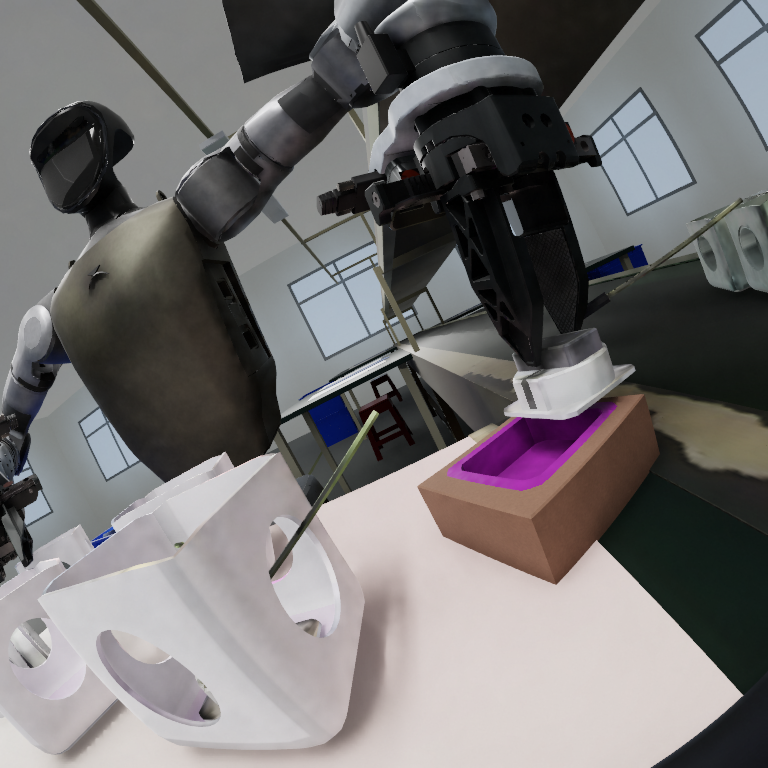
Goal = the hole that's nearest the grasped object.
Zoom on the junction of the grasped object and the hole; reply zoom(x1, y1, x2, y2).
zoom(368, 160, 768, 560)
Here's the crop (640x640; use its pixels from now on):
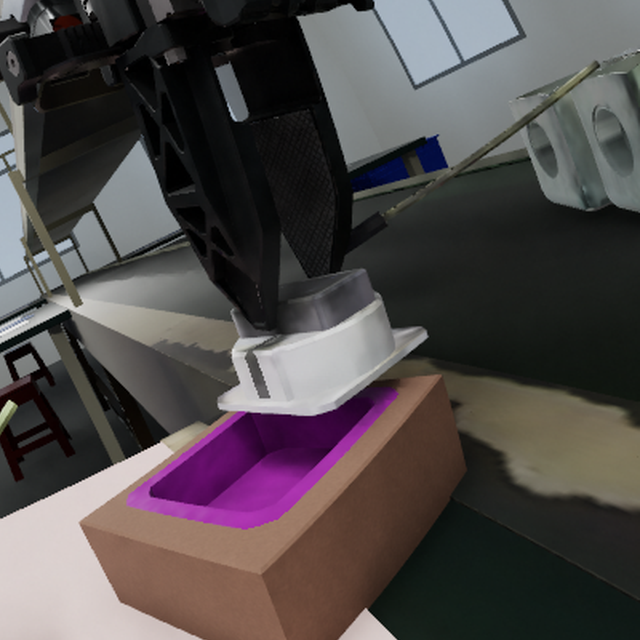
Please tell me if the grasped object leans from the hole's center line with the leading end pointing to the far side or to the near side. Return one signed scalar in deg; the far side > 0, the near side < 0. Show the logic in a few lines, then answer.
If it were straight, the grasped object would be seen about 71° from end-on
It's seen about 73° from end-on
Its back end leans 73 - 71 = 2° to the far side, so its leading end points to the near side
So: -2
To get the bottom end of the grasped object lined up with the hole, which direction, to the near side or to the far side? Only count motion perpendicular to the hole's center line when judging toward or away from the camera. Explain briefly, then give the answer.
Leading end at (324, 376), hole at (260, 448)
Gap along the axis ≈ 6.3 mm
Pushed straight in, it lands at (331, 395)
Its miss has a component of 21.4 px to the far side
Scale that way ≈ 1.33 px/mm
Offset = 21.4 / 1.33 = 16.1 mm
So: near side
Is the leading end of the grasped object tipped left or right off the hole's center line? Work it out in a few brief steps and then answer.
Leading end at (324, 376)
30 mm back along its center line: (290, 275)
If it were straight, that would be at (285, 278)
The difference has a component of 5.7 px right
At about 3.56 px/mm, that's 5.7 / 3.56 = 1.6 mm
Its back end leans asin(1.6 / 30) = 3° that way, so its leading end points left
So: left
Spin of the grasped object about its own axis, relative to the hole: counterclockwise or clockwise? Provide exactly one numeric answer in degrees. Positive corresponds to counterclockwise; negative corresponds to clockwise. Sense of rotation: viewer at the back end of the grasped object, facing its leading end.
-6
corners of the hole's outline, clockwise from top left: (138, 495), (257, 403), (383, 395), (263, 515)
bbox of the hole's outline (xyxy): [138, 395, 383, 515]
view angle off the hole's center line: 68 degrees
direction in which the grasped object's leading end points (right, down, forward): [0.40, 0.91, 0.10]
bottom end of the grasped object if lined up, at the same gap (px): (252, 427)
